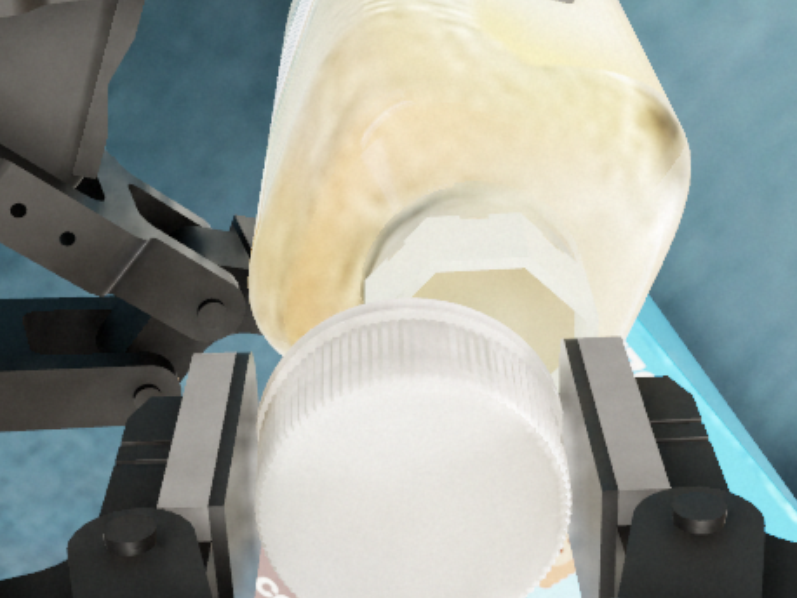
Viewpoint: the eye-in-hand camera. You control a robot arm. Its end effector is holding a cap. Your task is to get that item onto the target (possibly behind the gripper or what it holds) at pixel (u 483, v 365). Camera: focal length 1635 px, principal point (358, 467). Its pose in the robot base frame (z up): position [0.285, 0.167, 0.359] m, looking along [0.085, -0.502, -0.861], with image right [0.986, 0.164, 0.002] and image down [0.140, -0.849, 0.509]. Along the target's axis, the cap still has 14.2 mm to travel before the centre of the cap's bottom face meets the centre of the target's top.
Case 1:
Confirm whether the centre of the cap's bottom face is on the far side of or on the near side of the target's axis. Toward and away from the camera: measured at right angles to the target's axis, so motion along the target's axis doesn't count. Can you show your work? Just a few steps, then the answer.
Leading end at (409, 435), target at (483, 365)
Gap along the axis ≈ 14.2 mm
Pushed straight on, it lands at (406, 380)
Its miss has a component of 7.5 px to the far side
Scale that way ≈ 6.99 px/mm
Offset = 7.5 / 6.99 = 1.1 mm
Answer: far side

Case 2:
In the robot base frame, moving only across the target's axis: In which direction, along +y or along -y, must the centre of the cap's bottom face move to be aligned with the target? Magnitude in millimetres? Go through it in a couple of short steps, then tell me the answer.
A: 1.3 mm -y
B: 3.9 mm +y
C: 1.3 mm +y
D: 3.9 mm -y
Move right ≈ 10.0 mm, along [0.96, 0.28, 0.00]
Move to the far side ≈ -1.1 mm, along [0.28, -0.96, 0.00]
y: 10.0 × 0.28 + -1.1 × -0.96 = 3.9 mm
Answer: B

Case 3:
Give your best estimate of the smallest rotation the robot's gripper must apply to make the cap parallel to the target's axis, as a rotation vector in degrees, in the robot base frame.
[-1, 0, 0]

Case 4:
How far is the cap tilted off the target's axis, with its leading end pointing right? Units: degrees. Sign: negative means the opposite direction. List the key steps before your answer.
Leading end at (409, 435)
10 mm back along its center line: (411, 479)
If it were straight, that would be at (411, 478)
The difference has a component of 0.4 px left
At about 8.73 px/mm, that's 0.4 / 8.73 = 0.0 mm
Its tail end leans asin(0.0 / 10) = 0° that way
Answer: 0

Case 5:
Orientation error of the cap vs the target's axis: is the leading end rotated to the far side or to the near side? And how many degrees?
near side, 1°

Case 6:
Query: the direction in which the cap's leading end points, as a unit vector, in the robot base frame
[0.00, 0.01, -1.00]
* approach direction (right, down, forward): [0.00, -0.51, 0.86]
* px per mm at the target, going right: 7.9
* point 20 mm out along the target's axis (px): (495, 443)
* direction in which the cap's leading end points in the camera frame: [0.00, -0.52, 0.85]
